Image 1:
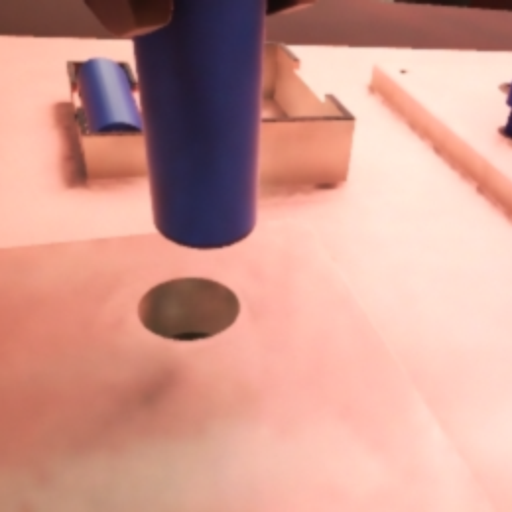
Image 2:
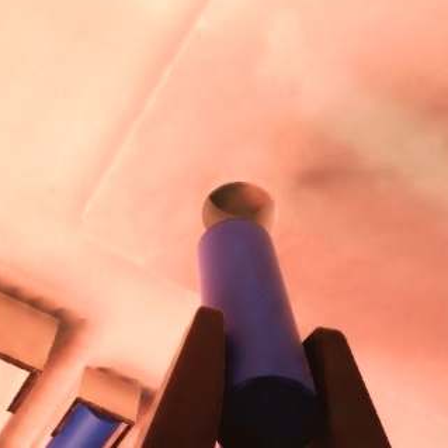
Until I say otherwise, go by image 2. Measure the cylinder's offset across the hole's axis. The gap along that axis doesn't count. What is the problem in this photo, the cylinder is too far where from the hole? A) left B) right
A
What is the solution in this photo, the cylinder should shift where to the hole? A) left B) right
B
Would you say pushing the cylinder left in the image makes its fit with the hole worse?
Yes
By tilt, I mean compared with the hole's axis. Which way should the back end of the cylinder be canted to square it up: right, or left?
It should be canted left.
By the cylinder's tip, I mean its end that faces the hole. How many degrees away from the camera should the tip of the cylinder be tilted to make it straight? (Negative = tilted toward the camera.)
-5°
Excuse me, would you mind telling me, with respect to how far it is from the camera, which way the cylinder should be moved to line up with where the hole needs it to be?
Farther from the camera
